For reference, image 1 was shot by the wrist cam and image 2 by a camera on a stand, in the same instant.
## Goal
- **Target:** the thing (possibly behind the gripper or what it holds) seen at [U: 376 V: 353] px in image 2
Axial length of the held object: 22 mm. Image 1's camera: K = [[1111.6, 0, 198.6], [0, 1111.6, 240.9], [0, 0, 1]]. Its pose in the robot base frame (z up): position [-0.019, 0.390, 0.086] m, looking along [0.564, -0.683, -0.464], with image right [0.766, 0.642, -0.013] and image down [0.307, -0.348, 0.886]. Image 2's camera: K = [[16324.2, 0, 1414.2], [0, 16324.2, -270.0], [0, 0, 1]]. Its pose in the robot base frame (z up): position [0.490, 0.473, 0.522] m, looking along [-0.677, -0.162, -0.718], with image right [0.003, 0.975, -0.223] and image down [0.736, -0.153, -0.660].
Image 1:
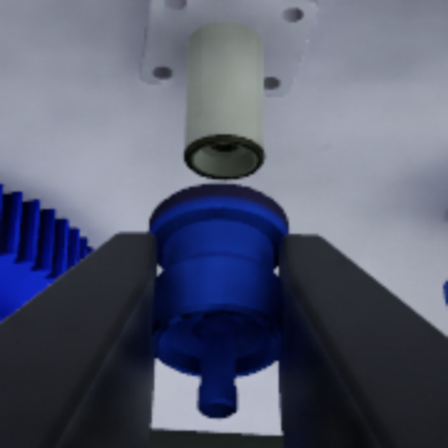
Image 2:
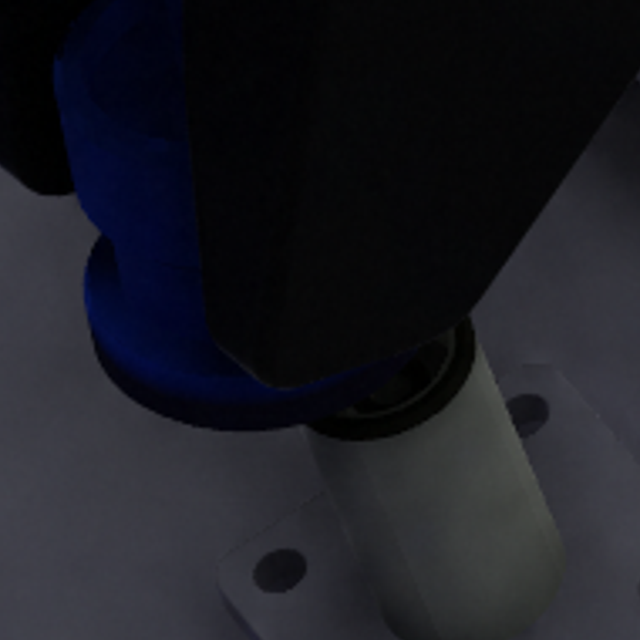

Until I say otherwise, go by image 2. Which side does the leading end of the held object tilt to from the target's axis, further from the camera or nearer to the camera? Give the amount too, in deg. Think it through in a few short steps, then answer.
If it were straight, the held object would be seen about 44° from end-on
It's seen about 48° from end-on
Its tail end leans 48 - 44 = 4° further from the camera, so its leading end points nearer to the camera
So: Nearer, 4 degrees
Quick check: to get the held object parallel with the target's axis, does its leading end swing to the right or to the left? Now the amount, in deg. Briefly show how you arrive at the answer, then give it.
Leading end at (265,320)
10 mm back along its center line: (232,142)
If it were straight, that would be at (199,166)
The difference has a component of 39.7 px to the right
At about 24.38 px/mm, that's 39.7 / 24.38 = 1.6 mm
Its tail end leans asin(1.6 / 10) = 9° that way, so its leading end points to the left
So: Right, 9 degrees
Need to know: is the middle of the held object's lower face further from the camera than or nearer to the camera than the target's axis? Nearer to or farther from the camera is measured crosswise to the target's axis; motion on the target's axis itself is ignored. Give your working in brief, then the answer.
Image 2: leading end at (265,320), target at (376,353)
Image 1: leading end at (218,223), target at (224,161)
Let g be the gap along the axis, d the offset away from image 2's camera, and s the offset to the right in image 2
s ≈ -3.7 mm
In image 2 it looks 3.1 mm out along the axis: 0.69 g + 0.73 d = 3.1
In image 1 it looks 6.5 mm out along the axis: 0.85 g - 0.19 d - 0.49 s = 6.5
Solving: g = 5.3 mm, d = -0.8 mm
So: Nearer
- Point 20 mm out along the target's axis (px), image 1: (223,339)
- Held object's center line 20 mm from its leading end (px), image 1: (217,389)
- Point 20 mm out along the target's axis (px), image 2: (245,44)
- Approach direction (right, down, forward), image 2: [0.22, 0.66, 0.72]
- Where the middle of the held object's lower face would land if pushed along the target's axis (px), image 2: (300,401)
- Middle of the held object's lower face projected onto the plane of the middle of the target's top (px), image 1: (218,179)
